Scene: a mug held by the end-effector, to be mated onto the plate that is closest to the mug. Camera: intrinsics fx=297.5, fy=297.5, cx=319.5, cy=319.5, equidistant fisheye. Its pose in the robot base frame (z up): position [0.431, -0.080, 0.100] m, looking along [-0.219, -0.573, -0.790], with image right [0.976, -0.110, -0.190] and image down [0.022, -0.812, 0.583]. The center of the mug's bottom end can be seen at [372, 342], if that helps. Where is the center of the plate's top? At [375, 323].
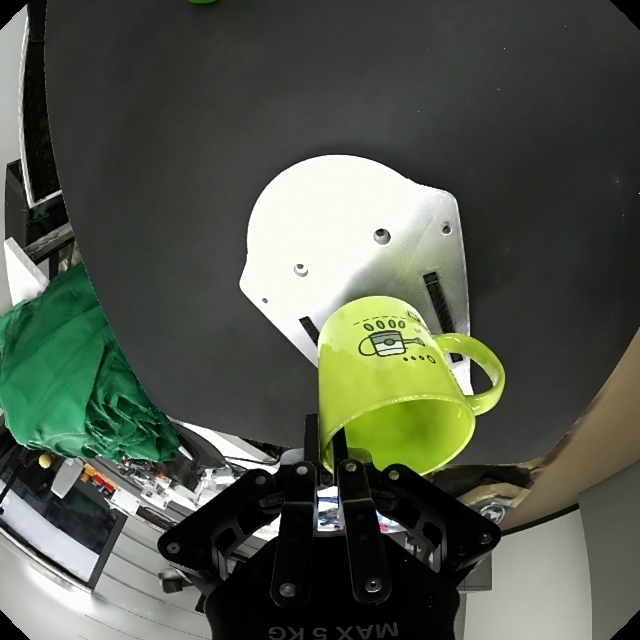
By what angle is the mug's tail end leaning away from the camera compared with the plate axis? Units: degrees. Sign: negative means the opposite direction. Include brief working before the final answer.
Leading end at [372, 342]
50 mm back along its center line: [385, 389]
If it were straight, that would be at [367, 392]
The difference has a component of 3.1 px towards the camera
At about 1.02 px/mm, that's 3.1 / 1.02 = 3.0 mm
Its tail end leans asin(3.0 / 50) = 3° that way, so its leading end points away from the camera
So: -3

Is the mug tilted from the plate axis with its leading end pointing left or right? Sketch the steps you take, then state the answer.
Leading end at [372, 342]
50 mm back along its center line: [385, 389]
If it were straight, that would be at [367, 392]
The difference has a component of 17.1 px right
At about 1.56 px/mm, that's 17.1 / 1.56 = 11.0 mm
Its tail end leans asin(11.0 / 50) = 13° that way, so its leading end points left
So: Left

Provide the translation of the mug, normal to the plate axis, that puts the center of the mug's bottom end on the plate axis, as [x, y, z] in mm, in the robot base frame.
[1.0, -1.6, 0.0]

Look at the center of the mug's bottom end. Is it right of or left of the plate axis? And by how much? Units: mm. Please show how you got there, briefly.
Leading end at [372, 342], plate at [375, 323]
Gap along the axis ≈ 27.8 mm
Pushed straight on, it lands at [374, 321]
Its miss has a component of 1.3 px left
Scale that way ≈ 1.19 px/mm
Offset = 1.3 / 1.19 = 1.1 mm
So: Left, 1.1 mm

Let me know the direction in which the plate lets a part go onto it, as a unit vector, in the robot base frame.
[0.00, 0.00, -1.00]
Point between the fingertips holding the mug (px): [324, 426]
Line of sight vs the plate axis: 36 degrees
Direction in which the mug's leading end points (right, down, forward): [-0.03, -0.53, 0.85]
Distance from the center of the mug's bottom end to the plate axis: 1.9 mm
